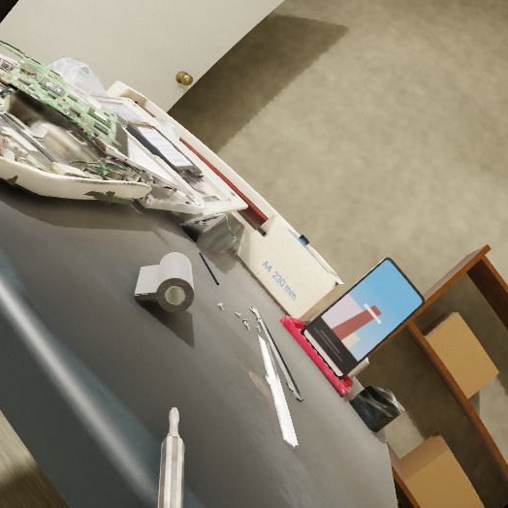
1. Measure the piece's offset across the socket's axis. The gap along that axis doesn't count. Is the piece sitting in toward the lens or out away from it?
out

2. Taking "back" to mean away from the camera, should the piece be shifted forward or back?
forward

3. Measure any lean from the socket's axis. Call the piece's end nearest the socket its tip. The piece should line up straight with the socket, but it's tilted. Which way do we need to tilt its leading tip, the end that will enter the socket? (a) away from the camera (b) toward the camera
a
